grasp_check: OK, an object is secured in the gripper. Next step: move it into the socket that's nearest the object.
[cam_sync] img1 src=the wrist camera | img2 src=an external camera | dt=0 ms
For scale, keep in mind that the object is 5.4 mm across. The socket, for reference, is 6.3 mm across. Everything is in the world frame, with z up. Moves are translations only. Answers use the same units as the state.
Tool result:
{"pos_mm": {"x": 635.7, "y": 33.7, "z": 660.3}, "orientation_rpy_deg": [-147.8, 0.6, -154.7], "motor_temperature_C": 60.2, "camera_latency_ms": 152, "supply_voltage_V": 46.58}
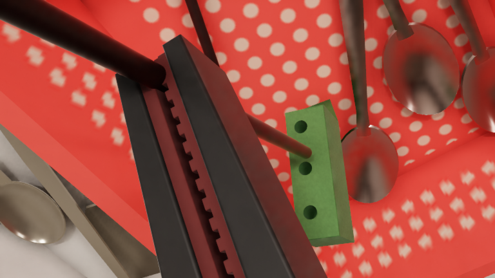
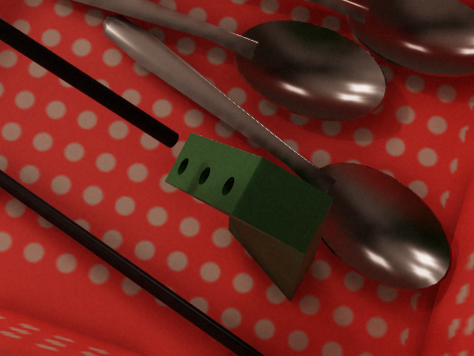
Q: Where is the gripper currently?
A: {"x": 635.7, "y": 33.7, "z": 660.3}
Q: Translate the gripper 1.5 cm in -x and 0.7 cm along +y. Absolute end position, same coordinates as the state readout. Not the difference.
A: {"x": 620.7, "y": 40.7, "z": 660.3}
